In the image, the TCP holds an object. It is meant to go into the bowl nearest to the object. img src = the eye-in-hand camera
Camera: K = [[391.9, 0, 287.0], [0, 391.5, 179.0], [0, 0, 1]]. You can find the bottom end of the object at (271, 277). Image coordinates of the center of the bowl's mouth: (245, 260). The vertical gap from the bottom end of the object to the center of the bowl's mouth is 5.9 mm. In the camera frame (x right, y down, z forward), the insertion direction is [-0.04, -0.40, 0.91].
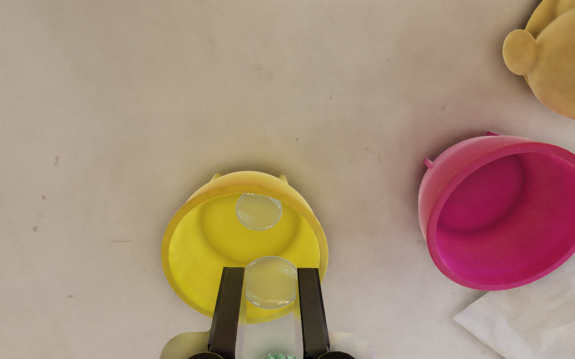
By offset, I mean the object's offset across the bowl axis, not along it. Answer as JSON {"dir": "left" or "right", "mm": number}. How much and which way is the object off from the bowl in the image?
{"dir": "right", "mm": 9}

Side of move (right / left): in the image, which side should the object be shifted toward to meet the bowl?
Left
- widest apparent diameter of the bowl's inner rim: 151 px
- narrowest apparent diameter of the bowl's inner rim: 125 px
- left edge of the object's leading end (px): (242, 276)
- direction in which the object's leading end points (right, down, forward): [-0.02, -0.40, 0.91]
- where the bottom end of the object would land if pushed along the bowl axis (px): (271, 267)
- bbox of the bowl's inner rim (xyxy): [169, 193, 319, 318]
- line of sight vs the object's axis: 38°

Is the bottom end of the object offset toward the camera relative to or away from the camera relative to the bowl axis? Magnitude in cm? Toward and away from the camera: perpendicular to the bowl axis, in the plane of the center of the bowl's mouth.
away, 0.2 cm
